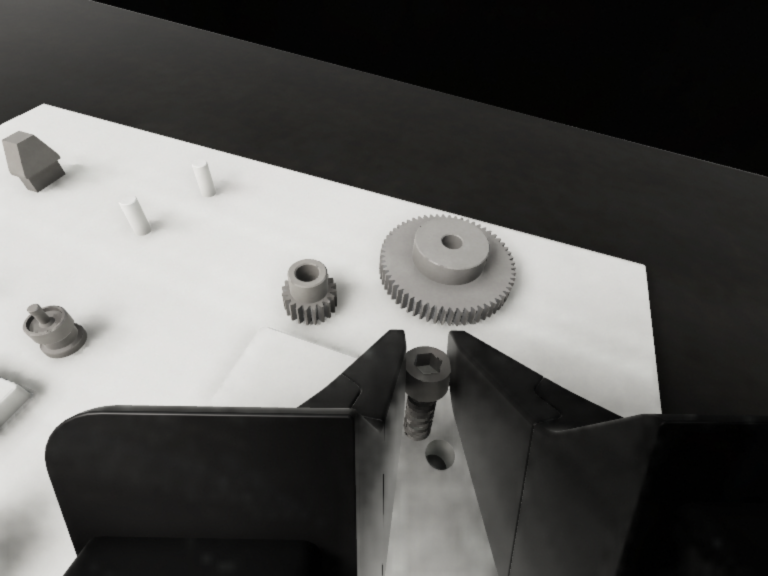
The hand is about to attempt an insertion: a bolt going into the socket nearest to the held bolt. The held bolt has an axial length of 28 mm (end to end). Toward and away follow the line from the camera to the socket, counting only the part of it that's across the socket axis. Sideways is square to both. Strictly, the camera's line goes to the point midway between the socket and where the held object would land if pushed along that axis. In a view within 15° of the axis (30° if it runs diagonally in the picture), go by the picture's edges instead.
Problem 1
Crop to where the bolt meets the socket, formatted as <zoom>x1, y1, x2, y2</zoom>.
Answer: <zoom>330, 330, 500, 500</zoom>
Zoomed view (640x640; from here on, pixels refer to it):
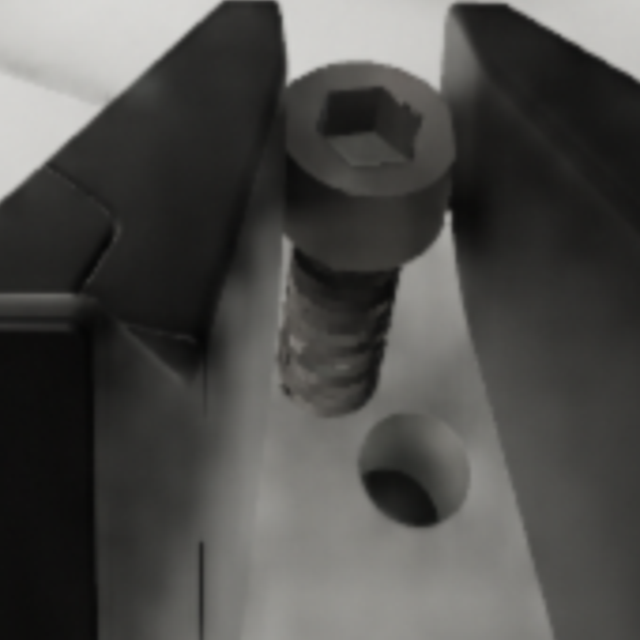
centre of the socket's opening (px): (415, 467)
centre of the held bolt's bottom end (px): (326, 371)
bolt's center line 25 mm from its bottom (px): (363, 156)
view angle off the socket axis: 21 degrees
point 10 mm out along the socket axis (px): (437, 423)
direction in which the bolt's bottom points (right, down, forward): [-0.05, 0.80, 0.59]
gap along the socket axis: 9.4 mm
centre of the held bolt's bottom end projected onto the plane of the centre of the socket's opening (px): (312, 414)
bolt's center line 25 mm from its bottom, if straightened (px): (374, 227)

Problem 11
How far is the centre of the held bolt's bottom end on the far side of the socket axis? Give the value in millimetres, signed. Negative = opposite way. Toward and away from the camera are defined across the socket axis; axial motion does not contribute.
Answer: 0.1

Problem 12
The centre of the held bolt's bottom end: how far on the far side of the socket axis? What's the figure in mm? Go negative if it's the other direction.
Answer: 0.1

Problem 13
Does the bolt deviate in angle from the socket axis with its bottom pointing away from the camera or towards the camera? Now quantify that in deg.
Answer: towards, 11 degrees

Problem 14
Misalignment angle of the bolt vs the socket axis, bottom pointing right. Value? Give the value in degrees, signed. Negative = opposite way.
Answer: 6
